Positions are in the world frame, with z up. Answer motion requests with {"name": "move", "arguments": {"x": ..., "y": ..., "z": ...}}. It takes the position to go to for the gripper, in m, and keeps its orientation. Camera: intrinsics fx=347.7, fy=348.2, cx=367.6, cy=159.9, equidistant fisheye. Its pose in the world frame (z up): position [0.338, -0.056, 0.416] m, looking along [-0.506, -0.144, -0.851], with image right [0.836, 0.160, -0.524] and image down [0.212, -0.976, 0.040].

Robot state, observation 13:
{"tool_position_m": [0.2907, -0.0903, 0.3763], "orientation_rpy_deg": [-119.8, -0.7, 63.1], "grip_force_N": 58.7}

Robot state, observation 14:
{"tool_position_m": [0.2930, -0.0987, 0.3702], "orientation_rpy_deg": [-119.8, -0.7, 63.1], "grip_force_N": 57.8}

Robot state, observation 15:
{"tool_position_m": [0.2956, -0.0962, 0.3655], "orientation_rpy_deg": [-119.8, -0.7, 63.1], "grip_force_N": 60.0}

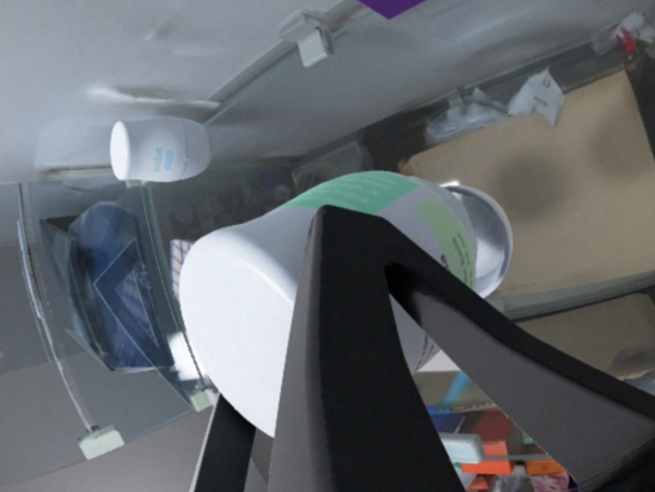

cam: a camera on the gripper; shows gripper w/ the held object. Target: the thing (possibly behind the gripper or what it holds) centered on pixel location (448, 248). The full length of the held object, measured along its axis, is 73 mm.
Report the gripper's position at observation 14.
[0.2930, -0.0987, 0.3702]
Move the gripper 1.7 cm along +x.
{"name": "move", "arguments": {"x": 0.3126, "y": -0.0962, "z": 0.3655}}
